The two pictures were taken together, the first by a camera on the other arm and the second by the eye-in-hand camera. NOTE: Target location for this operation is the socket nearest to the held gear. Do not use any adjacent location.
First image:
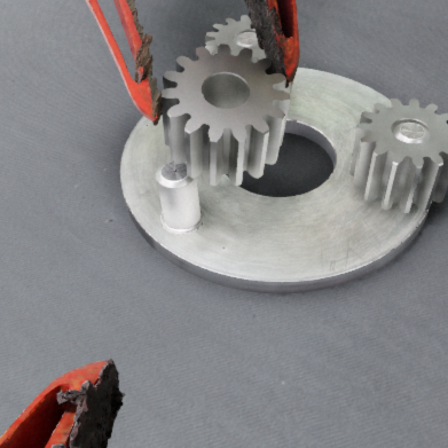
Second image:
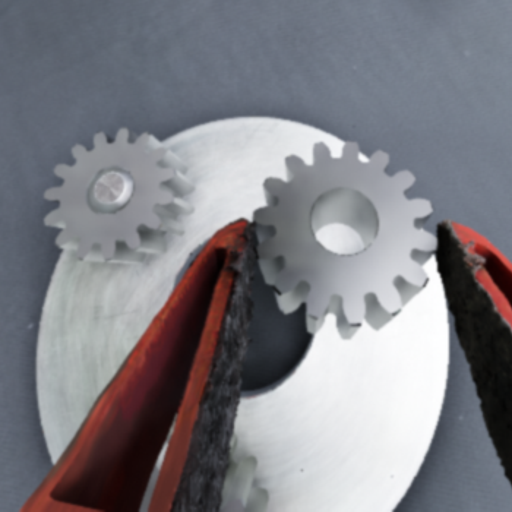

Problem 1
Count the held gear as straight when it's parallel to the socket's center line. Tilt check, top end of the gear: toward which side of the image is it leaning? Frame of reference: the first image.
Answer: Right

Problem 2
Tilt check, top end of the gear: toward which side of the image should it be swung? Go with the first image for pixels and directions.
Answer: Left

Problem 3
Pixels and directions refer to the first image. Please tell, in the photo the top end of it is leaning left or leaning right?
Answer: right

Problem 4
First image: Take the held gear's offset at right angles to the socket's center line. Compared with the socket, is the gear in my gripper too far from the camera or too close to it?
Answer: It's too close to the camera.

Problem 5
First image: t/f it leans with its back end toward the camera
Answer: true

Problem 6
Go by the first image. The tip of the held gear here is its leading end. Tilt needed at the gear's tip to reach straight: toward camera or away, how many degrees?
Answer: Toward, 12°

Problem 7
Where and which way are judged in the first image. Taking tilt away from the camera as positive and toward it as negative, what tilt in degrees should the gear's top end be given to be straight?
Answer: +12°

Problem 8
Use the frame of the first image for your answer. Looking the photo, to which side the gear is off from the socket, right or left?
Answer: Left
